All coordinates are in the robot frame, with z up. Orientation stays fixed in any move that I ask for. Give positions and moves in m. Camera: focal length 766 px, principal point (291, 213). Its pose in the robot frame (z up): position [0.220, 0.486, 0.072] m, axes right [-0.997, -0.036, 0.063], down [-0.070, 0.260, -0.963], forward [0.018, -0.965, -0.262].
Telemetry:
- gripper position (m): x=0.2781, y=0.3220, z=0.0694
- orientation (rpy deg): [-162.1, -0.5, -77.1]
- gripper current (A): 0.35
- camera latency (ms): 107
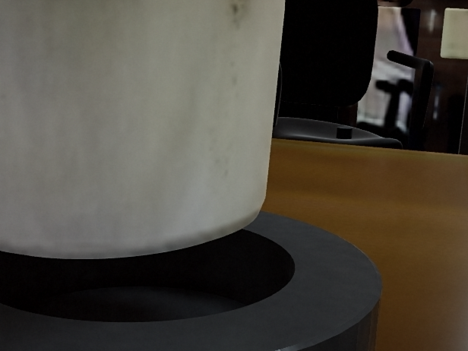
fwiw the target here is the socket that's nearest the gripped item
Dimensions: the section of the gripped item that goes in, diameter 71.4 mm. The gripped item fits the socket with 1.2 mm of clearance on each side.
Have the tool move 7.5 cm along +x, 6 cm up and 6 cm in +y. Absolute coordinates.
x=0.3531, y=0.3820, z=0.1294
